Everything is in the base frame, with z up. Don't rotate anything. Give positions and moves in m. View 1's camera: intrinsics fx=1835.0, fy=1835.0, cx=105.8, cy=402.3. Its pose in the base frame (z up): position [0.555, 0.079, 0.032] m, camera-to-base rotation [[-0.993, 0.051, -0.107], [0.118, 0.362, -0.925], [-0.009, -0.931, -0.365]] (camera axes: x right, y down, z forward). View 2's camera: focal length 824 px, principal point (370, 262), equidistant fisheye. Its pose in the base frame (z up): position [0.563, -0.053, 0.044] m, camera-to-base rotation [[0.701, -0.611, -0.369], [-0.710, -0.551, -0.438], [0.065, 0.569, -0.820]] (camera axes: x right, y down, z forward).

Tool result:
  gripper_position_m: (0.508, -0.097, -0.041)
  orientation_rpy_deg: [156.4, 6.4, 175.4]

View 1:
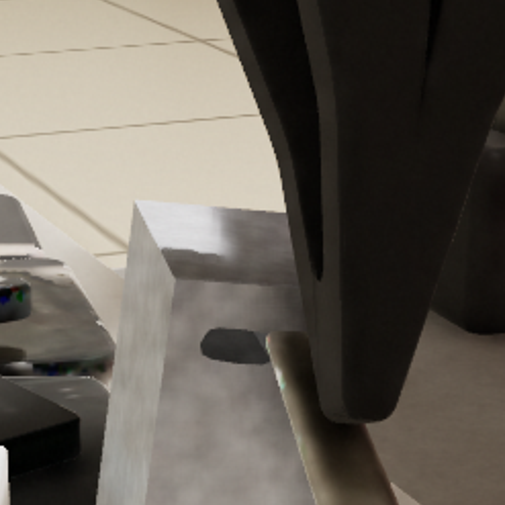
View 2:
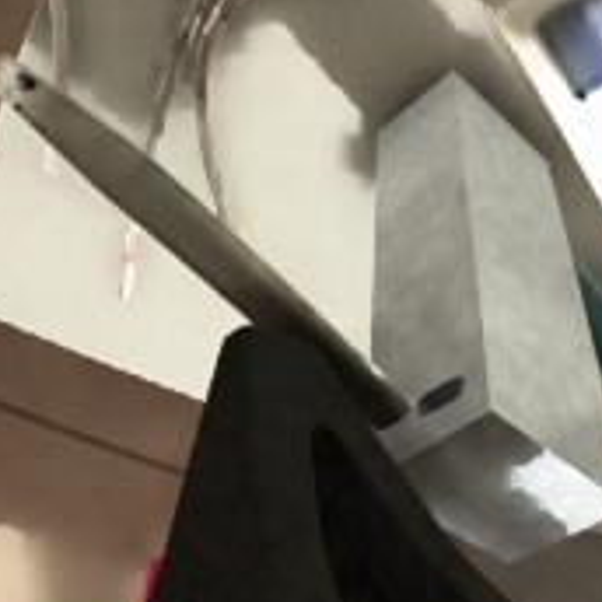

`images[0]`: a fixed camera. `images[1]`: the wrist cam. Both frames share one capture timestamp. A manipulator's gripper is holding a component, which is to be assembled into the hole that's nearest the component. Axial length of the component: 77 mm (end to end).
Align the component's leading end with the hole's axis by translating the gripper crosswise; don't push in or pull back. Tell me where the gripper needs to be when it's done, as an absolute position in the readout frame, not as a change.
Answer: (0.514, -0.097, -0.043)
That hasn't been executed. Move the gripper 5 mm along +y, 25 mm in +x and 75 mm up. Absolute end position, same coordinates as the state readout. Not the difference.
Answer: (0.533, -0.092, 0.034)
